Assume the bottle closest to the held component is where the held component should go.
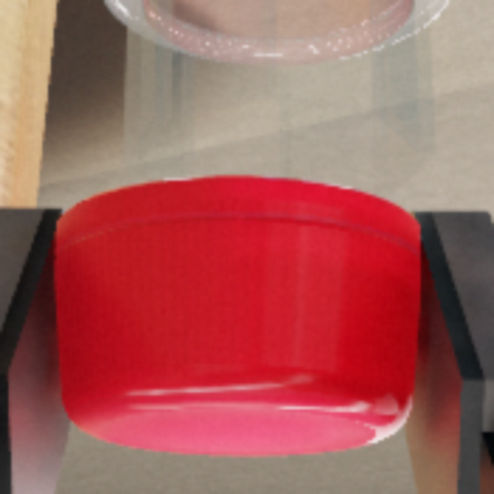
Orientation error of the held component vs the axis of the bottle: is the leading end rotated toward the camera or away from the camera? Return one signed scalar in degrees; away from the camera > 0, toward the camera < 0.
-5
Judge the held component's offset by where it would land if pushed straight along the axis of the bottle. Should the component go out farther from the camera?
No
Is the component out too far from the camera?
Yes
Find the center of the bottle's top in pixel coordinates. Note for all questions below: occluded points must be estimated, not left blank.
(278, 158)
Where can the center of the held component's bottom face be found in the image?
(237, 229)
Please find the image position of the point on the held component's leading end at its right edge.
(420, 230)
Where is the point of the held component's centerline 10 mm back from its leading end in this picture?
(236, 341)
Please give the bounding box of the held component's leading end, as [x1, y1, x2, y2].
[56, 174, 420, 274]
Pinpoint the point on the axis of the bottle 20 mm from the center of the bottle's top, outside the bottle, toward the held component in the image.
(280, 389)
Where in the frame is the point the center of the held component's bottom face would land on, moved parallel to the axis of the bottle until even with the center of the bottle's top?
(237, 189)
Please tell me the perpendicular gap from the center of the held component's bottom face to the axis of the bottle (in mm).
7.8 mm
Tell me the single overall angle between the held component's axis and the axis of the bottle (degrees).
5°
